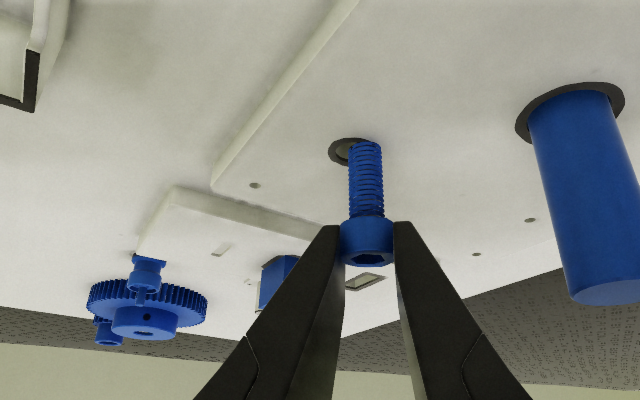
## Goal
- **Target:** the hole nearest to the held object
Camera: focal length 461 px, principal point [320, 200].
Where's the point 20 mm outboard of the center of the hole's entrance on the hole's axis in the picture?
[353, 223]
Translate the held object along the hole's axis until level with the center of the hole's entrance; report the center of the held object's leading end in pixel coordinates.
[364, 147]
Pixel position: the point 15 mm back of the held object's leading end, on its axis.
[366, 205]
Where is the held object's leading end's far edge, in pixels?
[364, 158]
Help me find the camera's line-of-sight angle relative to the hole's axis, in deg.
55°
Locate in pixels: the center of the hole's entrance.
[352, 152]
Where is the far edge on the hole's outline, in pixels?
[353, 162]
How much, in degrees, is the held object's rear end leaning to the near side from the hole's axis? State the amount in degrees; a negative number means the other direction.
-4
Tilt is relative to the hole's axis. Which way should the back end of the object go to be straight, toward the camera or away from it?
Toward the camera, by 4°.
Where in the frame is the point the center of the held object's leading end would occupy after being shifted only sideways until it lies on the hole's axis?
[352, 154]
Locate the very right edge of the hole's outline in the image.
[370, 152]
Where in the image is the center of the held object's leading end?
[364, 149]
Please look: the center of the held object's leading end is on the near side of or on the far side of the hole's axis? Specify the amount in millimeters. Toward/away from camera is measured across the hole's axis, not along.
near side, 2.0 mm
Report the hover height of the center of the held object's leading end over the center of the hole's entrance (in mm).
0.7 mm
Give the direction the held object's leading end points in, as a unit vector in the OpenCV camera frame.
[0.01, -0.91, 0.42]
